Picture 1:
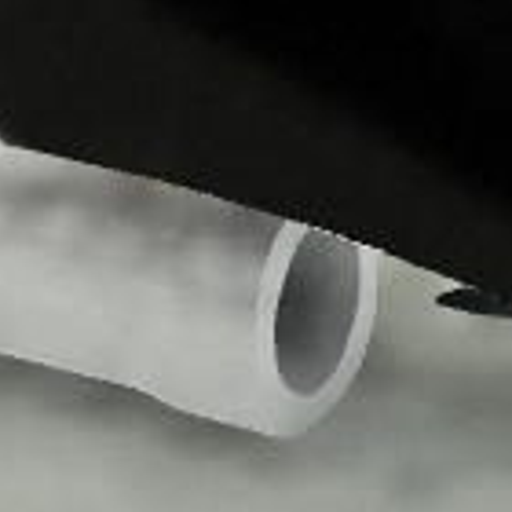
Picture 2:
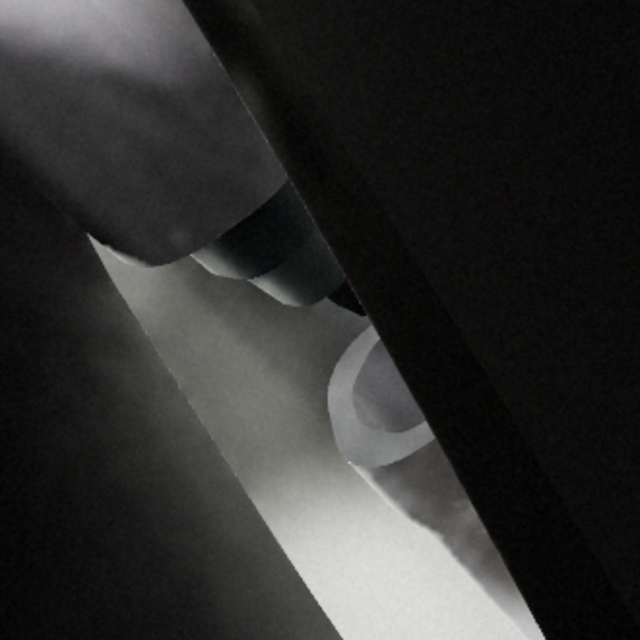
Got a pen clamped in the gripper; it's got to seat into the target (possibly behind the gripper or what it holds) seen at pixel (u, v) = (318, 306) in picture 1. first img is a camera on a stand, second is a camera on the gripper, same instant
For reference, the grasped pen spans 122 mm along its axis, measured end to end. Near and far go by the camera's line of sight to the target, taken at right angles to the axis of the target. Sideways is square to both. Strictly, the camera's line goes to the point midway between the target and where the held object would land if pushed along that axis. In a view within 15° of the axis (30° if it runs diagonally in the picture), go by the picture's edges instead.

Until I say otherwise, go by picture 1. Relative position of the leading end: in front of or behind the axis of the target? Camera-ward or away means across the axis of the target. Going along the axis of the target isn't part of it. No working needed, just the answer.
In front
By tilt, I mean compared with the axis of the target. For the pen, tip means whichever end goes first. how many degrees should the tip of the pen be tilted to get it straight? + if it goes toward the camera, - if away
+8.3°
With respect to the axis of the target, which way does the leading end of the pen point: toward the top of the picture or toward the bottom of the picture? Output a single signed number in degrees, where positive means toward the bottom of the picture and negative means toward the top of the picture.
12.3
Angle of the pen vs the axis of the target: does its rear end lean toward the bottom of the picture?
No
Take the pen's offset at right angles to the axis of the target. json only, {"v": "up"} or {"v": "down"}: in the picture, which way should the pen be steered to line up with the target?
{"v": "down"}
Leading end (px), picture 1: [438, 300]
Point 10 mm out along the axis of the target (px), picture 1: [461, 338]
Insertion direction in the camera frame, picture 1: [-0.86, -0.23, 0.45]
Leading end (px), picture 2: [364, 313]
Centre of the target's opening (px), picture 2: [412, 369]
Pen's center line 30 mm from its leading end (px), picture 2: [124, 68]
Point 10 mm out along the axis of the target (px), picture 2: [342, 285]
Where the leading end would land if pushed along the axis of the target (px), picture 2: [426, 387]
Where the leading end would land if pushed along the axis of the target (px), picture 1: [311, 272]
